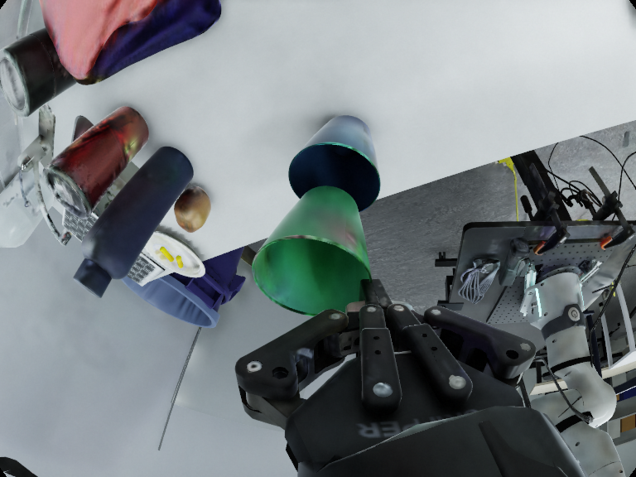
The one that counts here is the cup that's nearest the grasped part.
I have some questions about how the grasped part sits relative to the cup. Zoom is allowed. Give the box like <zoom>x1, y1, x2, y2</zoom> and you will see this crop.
<zoom>250, 110, 530, 390</zoom>
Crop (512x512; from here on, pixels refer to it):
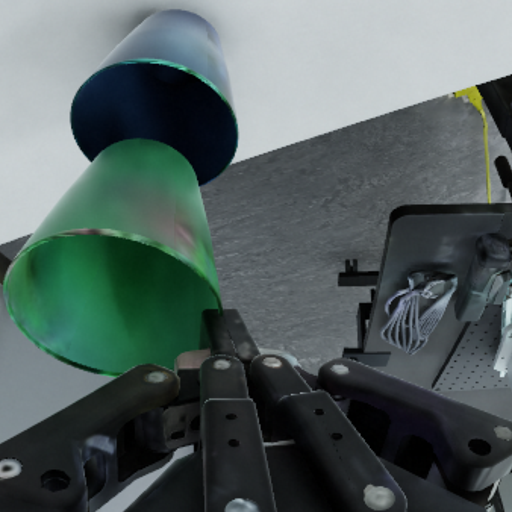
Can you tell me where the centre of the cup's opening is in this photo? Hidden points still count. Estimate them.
(152, 133)
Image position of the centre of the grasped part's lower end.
(142, 186)
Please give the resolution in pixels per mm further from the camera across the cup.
1.6
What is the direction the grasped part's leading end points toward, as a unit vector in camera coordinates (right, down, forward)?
[0.16, -0.65, 0.74]
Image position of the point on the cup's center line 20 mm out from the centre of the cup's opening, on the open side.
(144, 162)
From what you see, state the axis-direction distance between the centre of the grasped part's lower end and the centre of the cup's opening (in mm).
15.0 mm
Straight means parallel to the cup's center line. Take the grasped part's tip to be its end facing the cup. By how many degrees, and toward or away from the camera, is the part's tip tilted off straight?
11.2 degrees, away from the camera.
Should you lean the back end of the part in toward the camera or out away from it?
away
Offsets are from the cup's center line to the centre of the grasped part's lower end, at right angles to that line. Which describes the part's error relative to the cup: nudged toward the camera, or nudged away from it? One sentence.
It's nudged away from the camera.
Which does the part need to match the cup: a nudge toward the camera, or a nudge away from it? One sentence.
It needs a nudge toward the camera.
